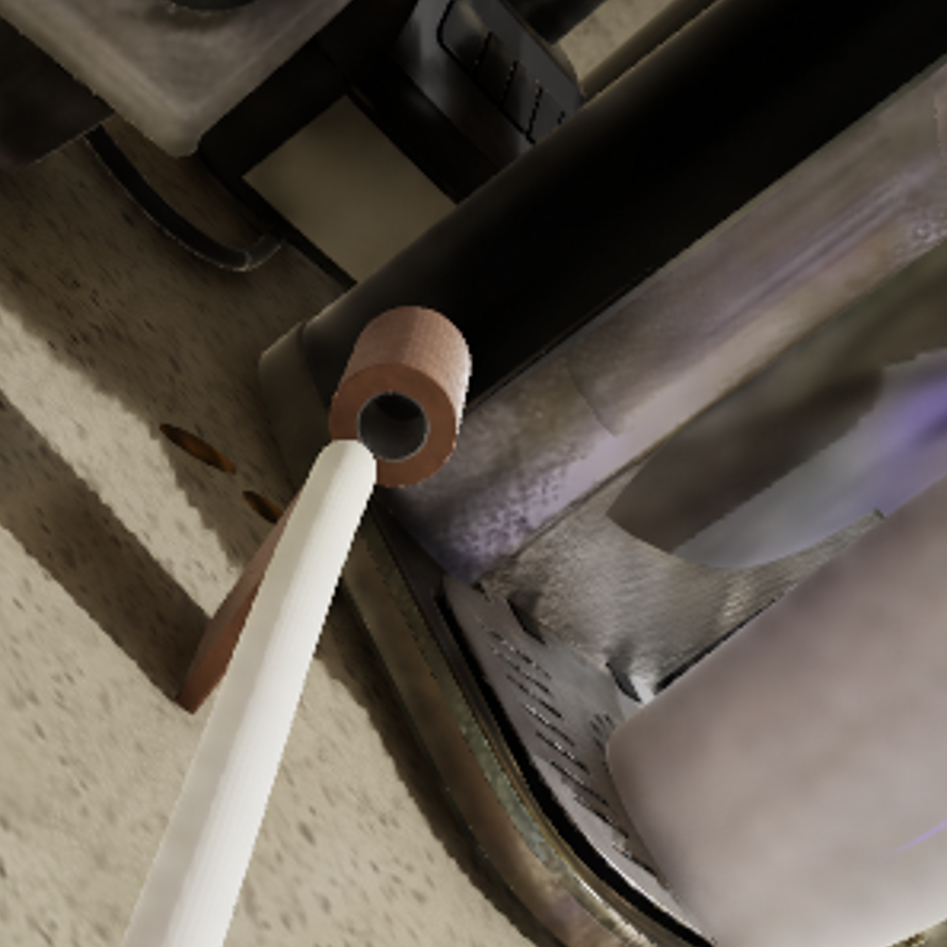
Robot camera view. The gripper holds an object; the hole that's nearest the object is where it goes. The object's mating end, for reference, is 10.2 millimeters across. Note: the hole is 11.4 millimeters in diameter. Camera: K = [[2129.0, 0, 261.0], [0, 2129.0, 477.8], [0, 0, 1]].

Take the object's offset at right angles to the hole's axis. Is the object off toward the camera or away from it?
away

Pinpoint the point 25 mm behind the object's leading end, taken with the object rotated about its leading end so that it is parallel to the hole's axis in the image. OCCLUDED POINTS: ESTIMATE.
(331, 515)

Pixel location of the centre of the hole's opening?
(392, 426)

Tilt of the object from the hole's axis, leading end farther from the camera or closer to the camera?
Closer

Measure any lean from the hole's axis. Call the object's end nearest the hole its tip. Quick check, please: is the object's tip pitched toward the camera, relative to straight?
Yes

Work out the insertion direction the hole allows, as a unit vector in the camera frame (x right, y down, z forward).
[0.14, -0.31, 0.94]

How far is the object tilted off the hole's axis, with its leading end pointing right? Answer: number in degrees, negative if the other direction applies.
+3

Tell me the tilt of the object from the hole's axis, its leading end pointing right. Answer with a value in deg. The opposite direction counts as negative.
+3

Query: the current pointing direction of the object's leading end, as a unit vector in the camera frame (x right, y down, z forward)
[0.20, -0.34, 0.92]

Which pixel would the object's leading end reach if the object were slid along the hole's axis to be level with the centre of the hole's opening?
(356, 440)

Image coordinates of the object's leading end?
(348, 465)

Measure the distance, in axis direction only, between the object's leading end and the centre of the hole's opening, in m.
0.0139

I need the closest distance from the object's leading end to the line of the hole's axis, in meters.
0.0066
